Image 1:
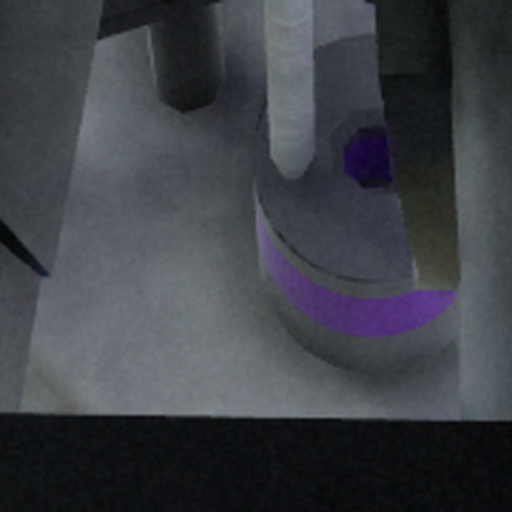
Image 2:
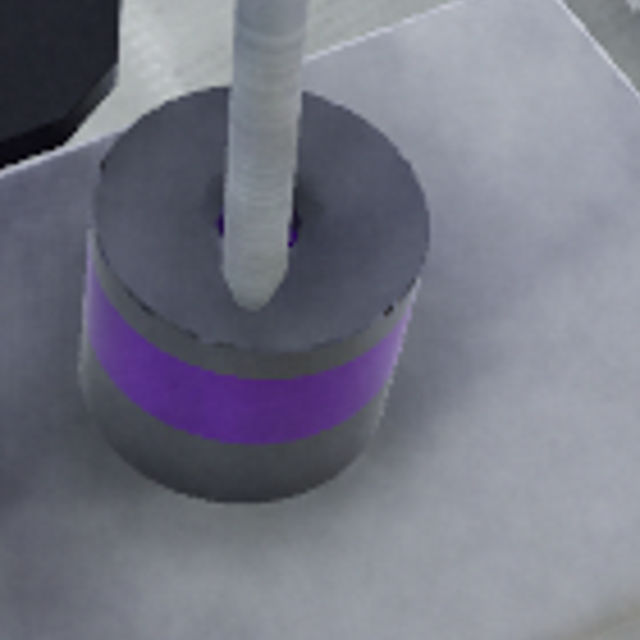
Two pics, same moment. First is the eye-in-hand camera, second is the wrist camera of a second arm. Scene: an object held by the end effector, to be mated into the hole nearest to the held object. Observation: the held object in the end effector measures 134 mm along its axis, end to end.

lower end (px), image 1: (293, 169)
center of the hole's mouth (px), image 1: (373, 150)
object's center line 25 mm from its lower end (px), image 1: (289, 40)
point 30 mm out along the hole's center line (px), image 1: (374, 13)
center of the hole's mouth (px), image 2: (261, 211)
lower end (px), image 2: (251, 298)
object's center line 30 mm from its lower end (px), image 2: (269, 36)
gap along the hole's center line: 0.9 mm
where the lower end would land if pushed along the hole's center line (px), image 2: (250, 304)
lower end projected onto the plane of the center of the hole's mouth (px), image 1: (293, 172)
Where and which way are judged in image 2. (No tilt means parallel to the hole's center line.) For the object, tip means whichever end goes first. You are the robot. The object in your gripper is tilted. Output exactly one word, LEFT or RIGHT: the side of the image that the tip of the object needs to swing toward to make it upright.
LEFT
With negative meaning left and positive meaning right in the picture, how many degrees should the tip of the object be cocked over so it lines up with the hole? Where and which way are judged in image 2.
-3.7°
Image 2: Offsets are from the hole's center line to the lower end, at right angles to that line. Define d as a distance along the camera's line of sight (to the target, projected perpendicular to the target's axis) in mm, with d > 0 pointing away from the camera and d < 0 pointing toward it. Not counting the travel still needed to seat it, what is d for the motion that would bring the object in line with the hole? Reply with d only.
9.5
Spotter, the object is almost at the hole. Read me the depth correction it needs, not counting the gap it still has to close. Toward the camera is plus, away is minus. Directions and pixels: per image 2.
-9.5 mm
